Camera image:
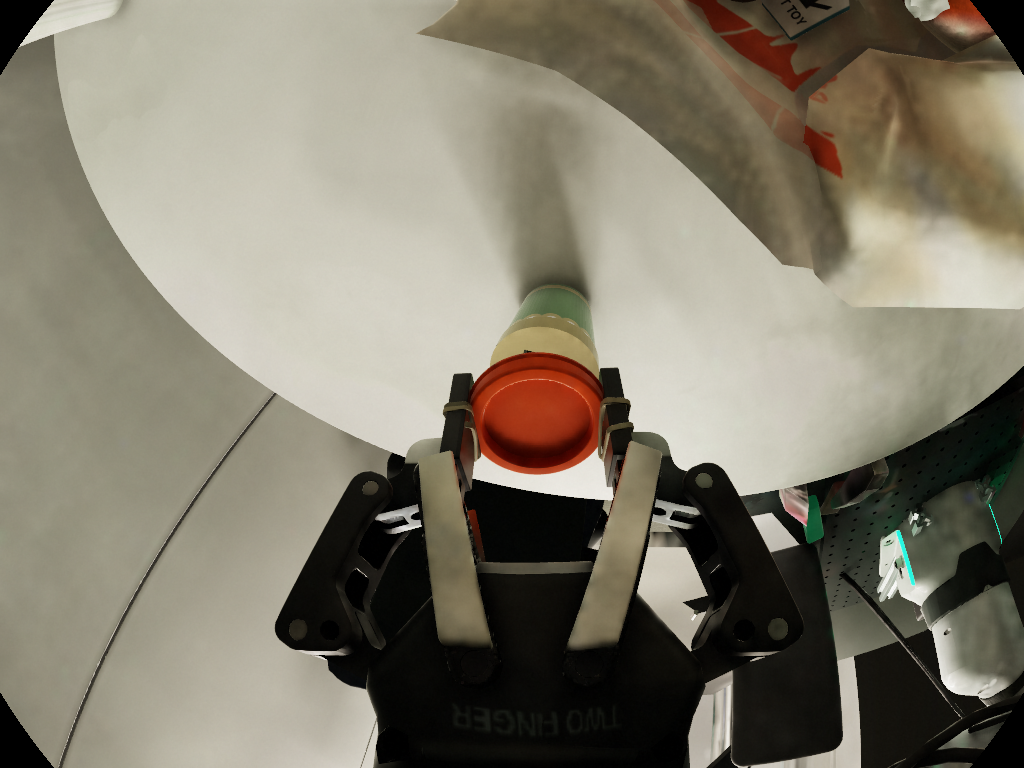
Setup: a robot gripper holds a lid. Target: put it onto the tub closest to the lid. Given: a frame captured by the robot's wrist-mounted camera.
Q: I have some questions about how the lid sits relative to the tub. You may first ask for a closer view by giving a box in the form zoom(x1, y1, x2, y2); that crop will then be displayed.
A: zoom(410, 260, 660, 510)
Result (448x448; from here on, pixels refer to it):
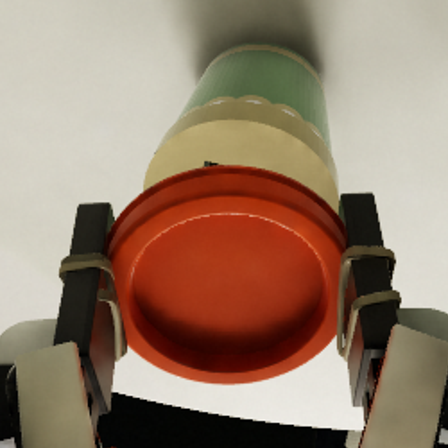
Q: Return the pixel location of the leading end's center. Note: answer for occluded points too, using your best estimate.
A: (228, 276)
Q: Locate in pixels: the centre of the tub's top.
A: (239, 204)
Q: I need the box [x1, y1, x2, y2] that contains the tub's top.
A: [143, 120, 338, 276]
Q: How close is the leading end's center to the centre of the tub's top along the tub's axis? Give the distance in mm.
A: 27.6 mm
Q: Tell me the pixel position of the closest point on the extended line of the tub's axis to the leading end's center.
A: (222, 286)
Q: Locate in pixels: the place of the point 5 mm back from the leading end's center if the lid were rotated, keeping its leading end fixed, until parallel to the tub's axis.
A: (224, 293)
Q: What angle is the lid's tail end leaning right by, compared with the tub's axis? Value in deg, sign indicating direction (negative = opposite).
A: 8
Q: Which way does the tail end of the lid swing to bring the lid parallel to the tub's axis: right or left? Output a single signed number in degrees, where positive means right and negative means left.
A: -8
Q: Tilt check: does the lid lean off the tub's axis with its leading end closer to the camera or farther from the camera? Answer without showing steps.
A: Farther
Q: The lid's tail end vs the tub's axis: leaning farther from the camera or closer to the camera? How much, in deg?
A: Closer, 7 degrees
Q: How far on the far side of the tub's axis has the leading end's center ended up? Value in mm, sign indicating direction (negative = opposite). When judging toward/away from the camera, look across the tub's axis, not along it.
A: -3.2
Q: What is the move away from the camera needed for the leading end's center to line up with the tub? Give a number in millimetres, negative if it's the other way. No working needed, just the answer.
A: 3.2
